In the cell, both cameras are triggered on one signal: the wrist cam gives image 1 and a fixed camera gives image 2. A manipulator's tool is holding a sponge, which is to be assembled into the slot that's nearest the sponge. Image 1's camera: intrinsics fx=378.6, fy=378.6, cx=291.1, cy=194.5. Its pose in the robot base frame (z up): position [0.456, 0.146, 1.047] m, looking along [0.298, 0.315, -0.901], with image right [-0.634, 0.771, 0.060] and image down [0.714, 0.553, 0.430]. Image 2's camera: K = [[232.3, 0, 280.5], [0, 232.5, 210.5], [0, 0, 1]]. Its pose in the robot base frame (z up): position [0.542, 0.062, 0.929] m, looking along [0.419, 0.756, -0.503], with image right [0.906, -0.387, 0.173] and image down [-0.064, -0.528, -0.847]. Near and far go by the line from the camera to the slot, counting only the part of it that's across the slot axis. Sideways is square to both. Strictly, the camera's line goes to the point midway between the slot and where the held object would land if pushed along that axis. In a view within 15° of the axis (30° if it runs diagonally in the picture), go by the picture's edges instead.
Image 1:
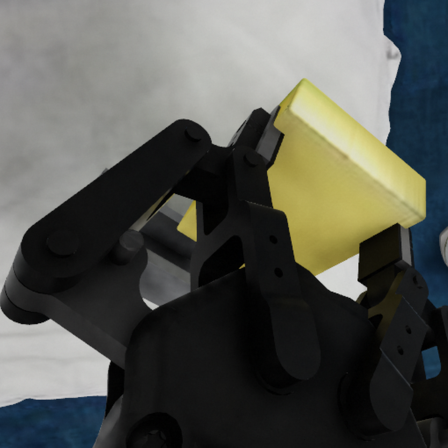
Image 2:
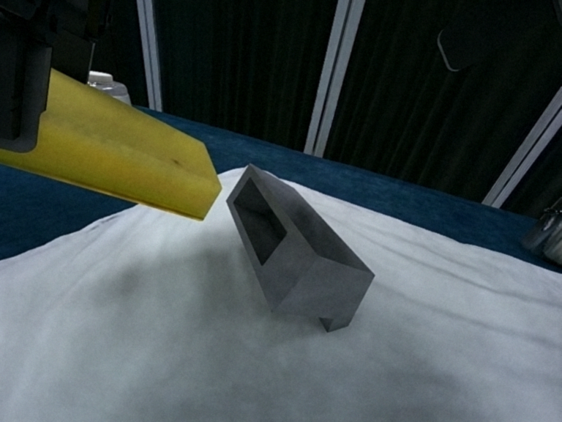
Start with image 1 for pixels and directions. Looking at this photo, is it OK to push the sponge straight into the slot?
Not yet. Move the sponge 22.1 mm toward the top of the picture and 7.9 mm nearer to the camera. Then slide it straight in.
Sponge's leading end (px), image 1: (237, 247)
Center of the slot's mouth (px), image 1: (179, 245)
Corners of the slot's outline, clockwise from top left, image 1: (138, 198), (234, 257), (220, 291), (115, 230)
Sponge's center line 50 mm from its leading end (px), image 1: (288, 208)
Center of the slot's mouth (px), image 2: (254, 214)
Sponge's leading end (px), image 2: (203, 177)
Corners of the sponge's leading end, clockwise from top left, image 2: (204, 143), (223, 188), (202, 223), (190, 169)
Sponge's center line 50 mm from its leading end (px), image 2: (114, 140)
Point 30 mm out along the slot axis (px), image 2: (214, 198)
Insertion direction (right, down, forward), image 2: [0.73, 0.33, 0.60]
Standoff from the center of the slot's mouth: 33.9 mm
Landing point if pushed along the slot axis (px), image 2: (246, 196)
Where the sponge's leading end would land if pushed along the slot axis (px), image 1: (211, 265)

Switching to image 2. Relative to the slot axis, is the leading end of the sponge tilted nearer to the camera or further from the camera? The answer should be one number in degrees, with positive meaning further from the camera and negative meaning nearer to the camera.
0.4

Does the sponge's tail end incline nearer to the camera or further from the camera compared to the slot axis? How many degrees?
Nearer, 0.4°
